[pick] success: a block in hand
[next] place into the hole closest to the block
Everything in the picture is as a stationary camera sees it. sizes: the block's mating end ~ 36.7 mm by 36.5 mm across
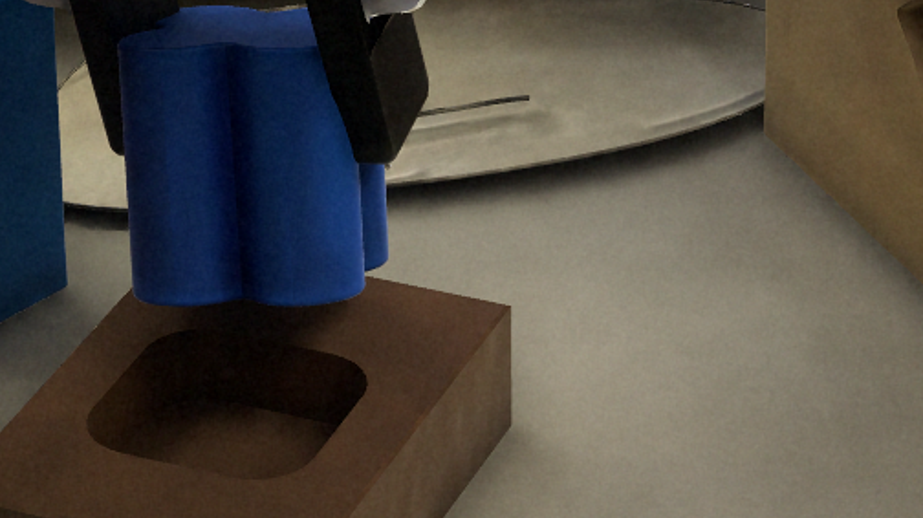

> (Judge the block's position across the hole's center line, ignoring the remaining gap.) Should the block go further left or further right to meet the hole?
left
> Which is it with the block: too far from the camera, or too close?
Too far from the camera, 17.8 mm.
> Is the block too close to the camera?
No.
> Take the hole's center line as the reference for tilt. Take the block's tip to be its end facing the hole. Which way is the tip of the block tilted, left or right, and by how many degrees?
Right, 2 degrees
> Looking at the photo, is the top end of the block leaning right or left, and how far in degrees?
Left, 2°
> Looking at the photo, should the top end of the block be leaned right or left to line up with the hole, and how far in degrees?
Right, 2°
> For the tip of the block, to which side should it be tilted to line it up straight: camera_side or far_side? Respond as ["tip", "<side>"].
["tip", "far_side"]
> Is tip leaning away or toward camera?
toward
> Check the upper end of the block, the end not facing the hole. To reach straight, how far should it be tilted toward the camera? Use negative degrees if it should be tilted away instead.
17°
